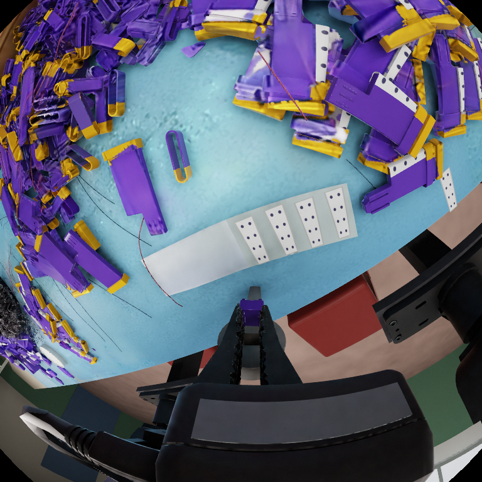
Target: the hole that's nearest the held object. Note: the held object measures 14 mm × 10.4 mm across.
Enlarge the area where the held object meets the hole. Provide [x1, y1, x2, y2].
[200, 260, 300, 360]
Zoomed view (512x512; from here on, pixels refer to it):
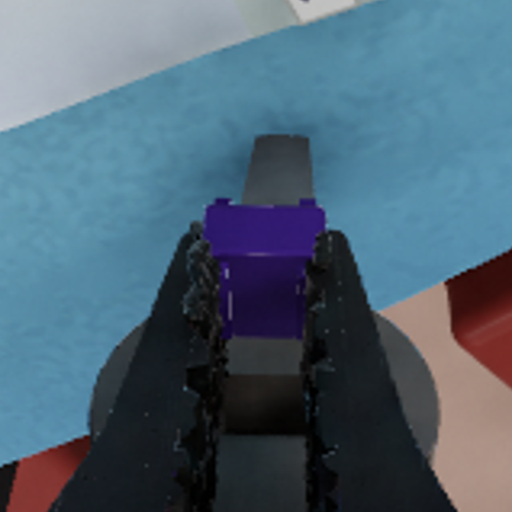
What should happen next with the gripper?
Swing the held object's back end 16 deg away from the camera, pivoting on its leading end. Move the held object 1 mm away from the camera. Then push it straight in.
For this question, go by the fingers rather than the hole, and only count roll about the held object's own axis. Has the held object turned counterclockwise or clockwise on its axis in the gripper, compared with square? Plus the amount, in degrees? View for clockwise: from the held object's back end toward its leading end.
Clockwise, 1 deg
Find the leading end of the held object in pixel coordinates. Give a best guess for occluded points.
(265, 316)
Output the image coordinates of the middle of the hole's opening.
(263, 404)
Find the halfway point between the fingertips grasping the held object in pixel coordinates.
(265, 246)
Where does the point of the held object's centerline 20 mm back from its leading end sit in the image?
(264, 245)
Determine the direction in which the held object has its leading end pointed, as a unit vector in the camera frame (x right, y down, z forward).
[0.05, 0.72, 0.69]
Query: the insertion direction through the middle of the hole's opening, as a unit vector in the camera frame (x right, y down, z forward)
[0.05, 0.88, 0.47]
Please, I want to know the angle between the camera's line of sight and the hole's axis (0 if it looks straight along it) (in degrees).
36 deg
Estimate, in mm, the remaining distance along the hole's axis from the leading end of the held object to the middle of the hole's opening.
21 mm
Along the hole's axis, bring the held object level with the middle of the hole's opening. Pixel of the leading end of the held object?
(267, 407)
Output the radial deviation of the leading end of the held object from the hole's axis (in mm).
1 mm
